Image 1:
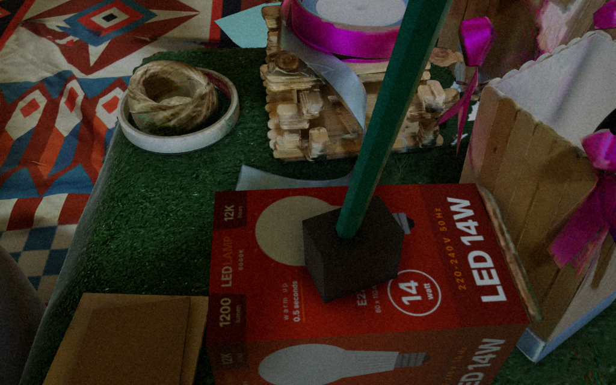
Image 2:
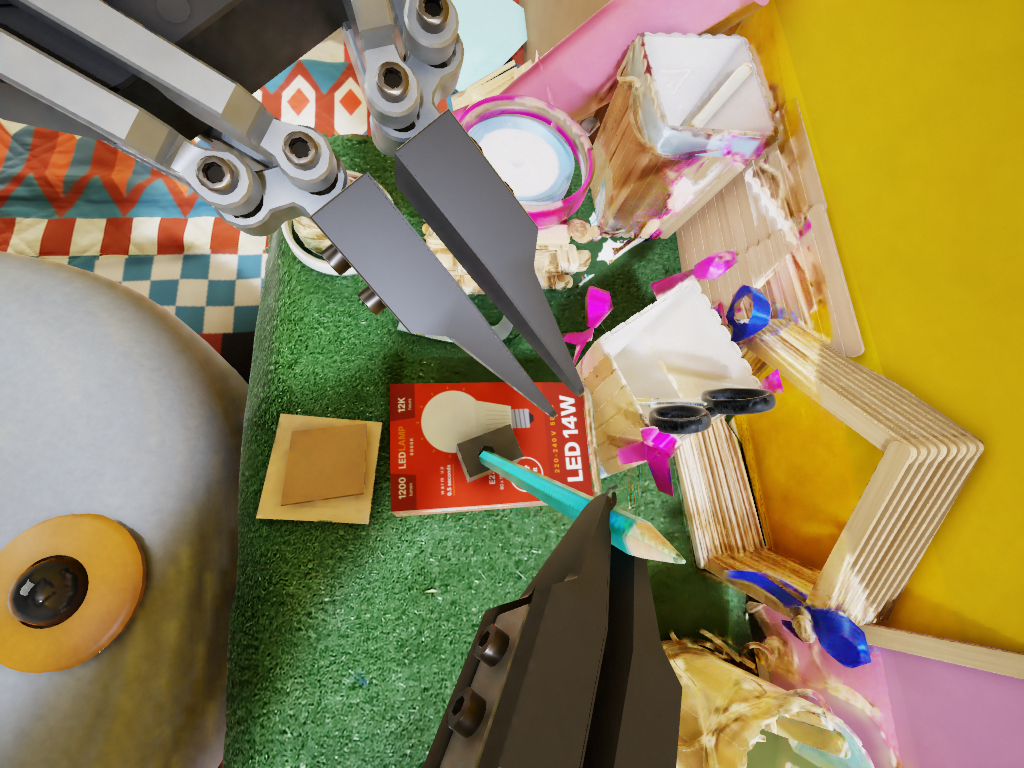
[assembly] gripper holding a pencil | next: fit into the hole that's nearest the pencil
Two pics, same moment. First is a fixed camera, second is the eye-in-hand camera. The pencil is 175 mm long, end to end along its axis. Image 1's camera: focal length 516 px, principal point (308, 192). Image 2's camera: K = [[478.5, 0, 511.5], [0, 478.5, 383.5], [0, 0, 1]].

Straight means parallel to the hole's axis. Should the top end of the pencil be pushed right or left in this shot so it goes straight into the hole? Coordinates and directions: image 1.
Left.

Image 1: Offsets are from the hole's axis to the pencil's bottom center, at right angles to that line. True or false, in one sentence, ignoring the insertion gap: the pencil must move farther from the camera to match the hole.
True, it must move farther from the camera.

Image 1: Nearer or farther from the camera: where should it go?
farther

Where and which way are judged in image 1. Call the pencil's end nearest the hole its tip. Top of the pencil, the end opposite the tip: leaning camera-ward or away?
Camera-ward
